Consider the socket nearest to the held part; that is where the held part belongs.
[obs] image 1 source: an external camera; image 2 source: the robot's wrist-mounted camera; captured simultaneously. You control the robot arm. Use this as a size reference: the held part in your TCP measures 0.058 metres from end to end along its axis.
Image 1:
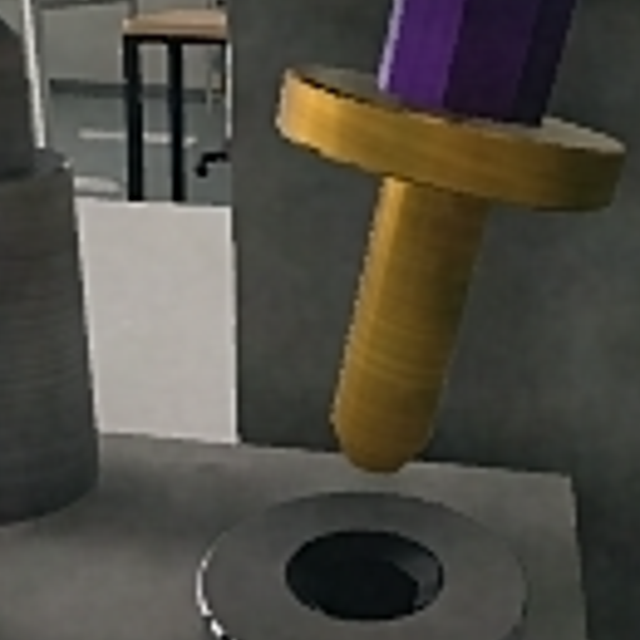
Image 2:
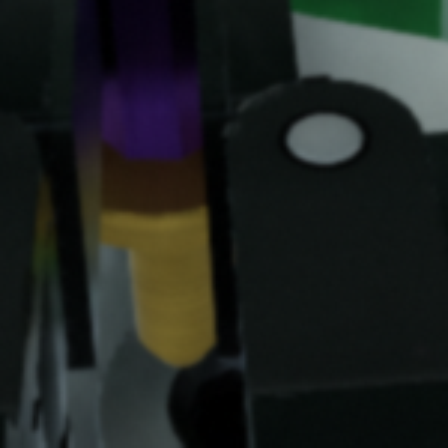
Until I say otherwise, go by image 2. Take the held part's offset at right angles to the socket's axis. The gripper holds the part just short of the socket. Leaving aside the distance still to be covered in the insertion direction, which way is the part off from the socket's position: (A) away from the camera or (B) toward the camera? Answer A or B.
A
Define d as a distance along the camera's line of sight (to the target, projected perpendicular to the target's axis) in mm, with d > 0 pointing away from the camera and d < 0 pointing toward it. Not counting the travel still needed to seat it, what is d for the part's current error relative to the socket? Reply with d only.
2
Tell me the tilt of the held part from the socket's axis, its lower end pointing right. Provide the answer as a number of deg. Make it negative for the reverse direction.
-1
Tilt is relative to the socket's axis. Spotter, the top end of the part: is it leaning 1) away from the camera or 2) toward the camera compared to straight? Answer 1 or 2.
1
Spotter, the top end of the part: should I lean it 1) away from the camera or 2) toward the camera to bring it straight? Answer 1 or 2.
2
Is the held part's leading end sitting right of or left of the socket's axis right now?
left
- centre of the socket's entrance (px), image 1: (364, 572)
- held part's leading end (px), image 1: (373, 460)
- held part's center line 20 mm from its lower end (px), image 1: (431, 217)
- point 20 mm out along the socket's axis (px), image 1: (373, 336)
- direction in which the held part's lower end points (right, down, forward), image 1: [-0.22, 0.90, 0.37]
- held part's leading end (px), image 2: (182, 346)
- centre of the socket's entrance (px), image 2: (235, 402)
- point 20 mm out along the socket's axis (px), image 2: (222, 277)
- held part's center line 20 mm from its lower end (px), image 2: (167, 183)
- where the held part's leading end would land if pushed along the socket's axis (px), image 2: (188, 392)
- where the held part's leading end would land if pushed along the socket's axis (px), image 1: (370, 541)
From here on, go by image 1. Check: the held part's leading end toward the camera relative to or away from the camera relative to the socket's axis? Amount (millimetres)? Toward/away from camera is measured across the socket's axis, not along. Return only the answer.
4 mm away
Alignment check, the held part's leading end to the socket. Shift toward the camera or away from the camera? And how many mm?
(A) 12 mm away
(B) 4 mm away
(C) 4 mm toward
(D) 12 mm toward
C
